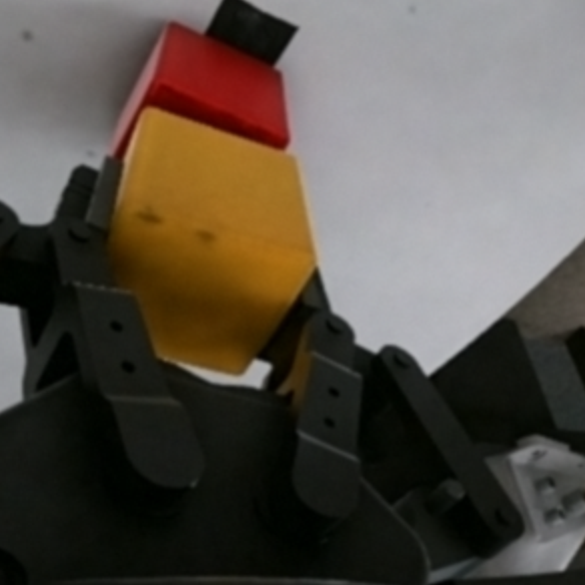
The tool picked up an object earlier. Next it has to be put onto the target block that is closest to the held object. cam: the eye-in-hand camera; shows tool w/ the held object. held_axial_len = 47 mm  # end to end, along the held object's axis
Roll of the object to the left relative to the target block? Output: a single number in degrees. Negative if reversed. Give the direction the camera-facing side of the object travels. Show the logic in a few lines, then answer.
Across its leading end, its midline runs from (121, 167) to (267, 214)
Matched to the target block, that would run from (123, 162) to (264, 220)
So it's rolled about 5° to the left
So: 5

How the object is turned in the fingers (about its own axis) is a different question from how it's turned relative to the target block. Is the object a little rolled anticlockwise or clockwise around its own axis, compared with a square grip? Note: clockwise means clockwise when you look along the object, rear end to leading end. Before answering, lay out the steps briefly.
Across its leading end, its midline runs from (121, 167) to (267, 214)
Square in the fingers, that would run from (124, 162) to (264, 220)
So it's rolled about 6° anticlockwise
So: Anticlockwise

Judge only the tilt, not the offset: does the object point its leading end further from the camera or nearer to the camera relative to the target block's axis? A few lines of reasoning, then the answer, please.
If it were straight, the object would be seen about 39° from end-on
It's seen about 35° from end-on
Its rear end leans 39 - 35 = 4° nearer to the camera, so its leading end points further from the camera
So: Further

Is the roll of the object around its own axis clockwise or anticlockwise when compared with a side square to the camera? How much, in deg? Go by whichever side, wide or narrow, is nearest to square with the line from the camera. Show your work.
Across its leading end, its midline runs from (121, 167) to (267, 214)
Square to the camera, that would run from (118, 186) to (273, 196)
So it's rolled about 17° clockwise
So: 17 degrees clockwise

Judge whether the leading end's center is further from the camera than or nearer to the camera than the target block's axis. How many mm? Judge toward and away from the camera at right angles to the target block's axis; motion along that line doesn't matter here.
1.0 mm further
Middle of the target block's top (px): (190, 168)
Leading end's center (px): (195, 192)
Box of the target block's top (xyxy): [96, 79, 292, 242]
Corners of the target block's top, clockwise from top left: (153, 79), (292, 141), (223, 242), (96, 191)
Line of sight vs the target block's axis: 36 degrees
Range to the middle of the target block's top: 19.6 cm
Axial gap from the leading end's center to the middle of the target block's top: 10.6 mm
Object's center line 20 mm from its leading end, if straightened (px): (191, 237)
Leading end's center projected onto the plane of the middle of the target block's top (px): (197, 171)
